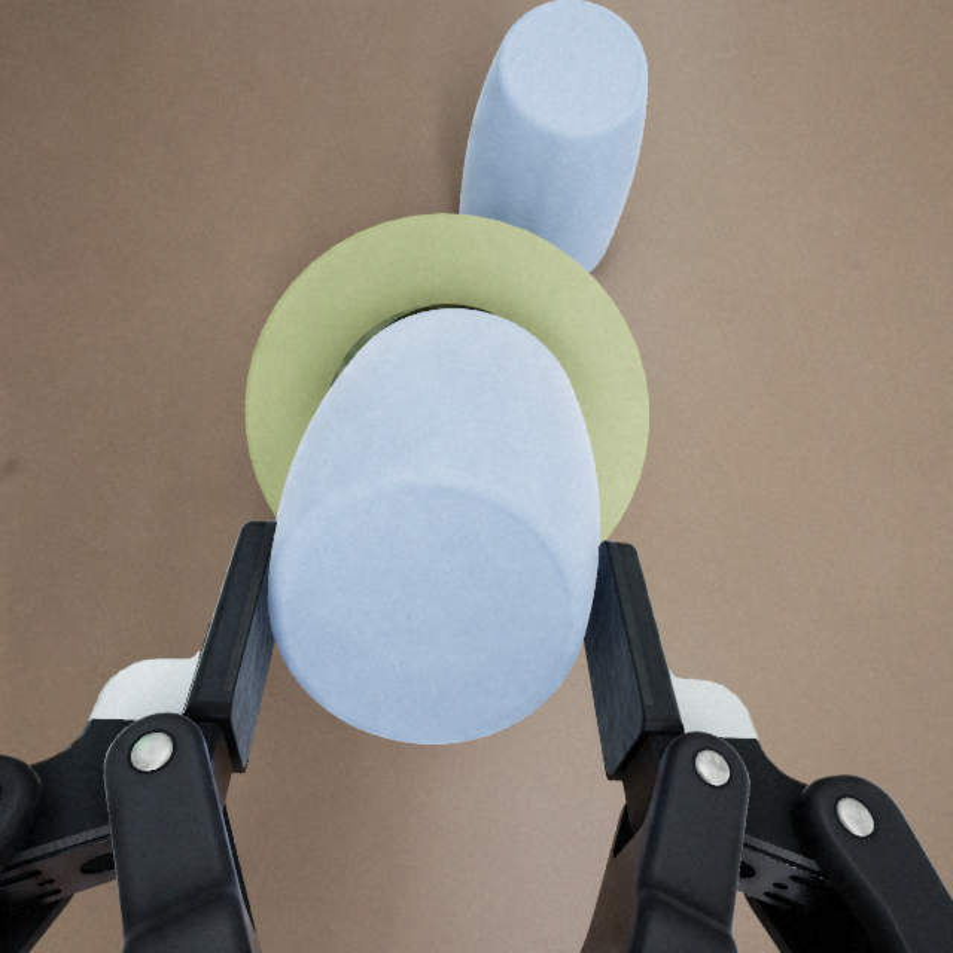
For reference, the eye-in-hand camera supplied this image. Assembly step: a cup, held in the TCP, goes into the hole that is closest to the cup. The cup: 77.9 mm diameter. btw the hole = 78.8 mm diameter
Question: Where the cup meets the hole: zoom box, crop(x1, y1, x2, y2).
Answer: crop(190, 180, 760, 750)
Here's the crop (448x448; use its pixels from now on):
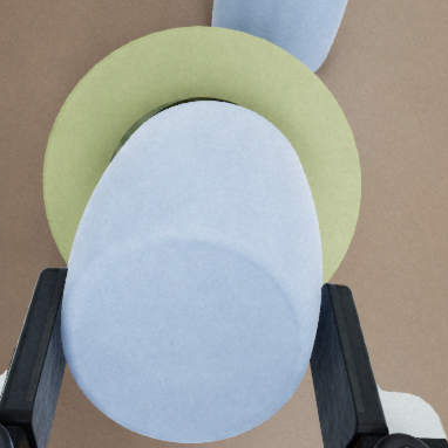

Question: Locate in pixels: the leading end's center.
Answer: (208, 200)

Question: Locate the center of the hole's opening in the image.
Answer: (201, 195)

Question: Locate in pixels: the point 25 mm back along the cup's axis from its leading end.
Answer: (205, 221)

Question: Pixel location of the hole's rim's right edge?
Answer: (297, 196)

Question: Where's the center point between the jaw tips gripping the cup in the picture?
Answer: (196, 284)

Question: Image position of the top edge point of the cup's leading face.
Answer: (207, 100)

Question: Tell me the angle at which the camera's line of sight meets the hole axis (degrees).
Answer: 11

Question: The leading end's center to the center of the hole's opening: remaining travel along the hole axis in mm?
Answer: Can't tell exactly from nearly end-on: roughly 0 to 16 mm. A side view would help.

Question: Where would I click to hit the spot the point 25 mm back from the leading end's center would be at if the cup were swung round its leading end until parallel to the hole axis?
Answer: (205, 214)

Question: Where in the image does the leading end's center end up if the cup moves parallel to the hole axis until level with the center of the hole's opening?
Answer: (209, 197)

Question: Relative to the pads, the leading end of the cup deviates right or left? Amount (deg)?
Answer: 5 degrees right

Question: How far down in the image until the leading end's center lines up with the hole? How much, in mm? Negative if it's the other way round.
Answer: -0.6

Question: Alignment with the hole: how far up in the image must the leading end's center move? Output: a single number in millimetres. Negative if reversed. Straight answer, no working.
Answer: 0.6

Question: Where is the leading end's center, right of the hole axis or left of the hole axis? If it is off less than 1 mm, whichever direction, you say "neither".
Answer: Right

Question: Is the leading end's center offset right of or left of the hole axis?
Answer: Right

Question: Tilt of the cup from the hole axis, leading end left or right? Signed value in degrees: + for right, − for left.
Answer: 0

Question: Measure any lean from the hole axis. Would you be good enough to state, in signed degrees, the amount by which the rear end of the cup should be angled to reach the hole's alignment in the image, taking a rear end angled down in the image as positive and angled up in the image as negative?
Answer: -6°

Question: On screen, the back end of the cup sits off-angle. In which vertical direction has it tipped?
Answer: Down
